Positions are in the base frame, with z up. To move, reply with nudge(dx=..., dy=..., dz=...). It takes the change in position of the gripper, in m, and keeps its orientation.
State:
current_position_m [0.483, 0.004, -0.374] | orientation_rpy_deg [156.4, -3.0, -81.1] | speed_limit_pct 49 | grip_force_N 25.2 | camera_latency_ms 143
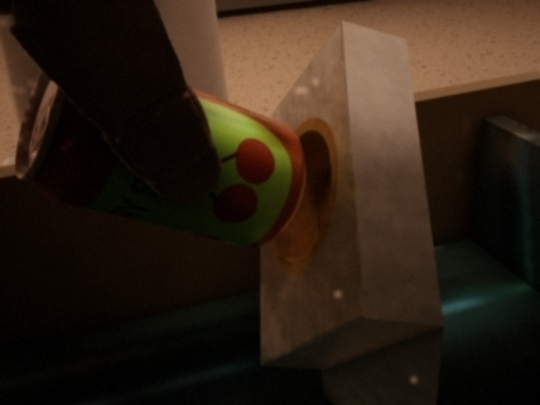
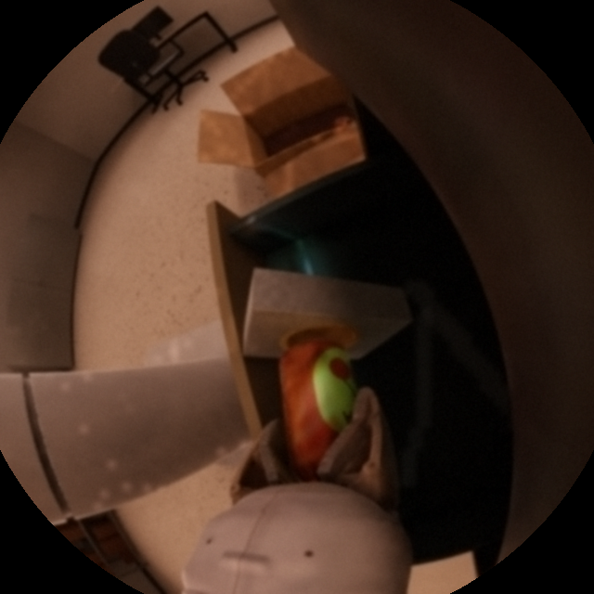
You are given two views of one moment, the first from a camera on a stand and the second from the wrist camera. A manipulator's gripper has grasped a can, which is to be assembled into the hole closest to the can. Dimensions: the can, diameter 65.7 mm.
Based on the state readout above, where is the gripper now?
[0.483, 0.004, -0.374]
